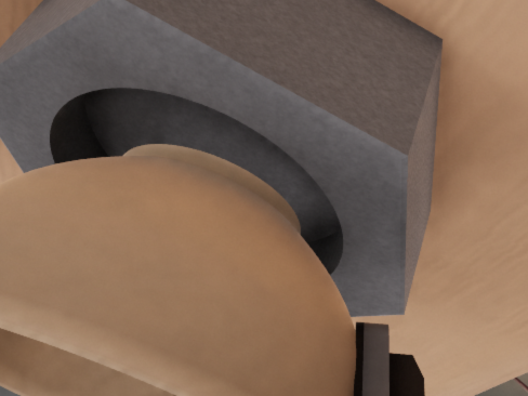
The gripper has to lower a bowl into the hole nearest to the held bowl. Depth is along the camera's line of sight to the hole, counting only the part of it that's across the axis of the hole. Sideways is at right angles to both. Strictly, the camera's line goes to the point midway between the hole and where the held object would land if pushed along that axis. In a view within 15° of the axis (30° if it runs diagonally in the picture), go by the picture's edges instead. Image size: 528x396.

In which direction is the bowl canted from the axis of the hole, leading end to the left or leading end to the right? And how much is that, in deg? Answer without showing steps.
left, 3°
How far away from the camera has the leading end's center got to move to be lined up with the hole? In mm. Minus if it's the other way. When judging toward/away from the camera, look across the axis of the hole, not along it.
9.1
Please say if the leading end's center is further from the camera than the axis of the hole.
no
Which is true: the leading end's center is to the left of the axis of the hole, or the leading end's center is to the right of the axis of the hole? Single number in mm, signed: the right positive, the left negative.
3.4
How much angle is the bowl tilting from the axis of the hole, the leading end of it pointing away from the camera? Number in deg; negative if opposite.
-5
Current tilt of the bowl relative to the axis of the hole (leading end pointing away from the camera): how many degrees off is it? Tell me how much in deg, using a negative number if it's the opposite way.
-5
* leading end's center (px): (208, 204)
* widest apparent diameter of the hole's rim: 319 px
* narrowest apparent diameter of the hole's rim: 162 px
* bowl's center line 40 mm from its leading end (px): (141, 354)
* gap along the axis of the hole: 2.6 mm
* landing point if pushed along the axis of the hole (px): (212, 196)
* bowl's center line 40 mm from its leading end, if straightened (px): (135, 347)
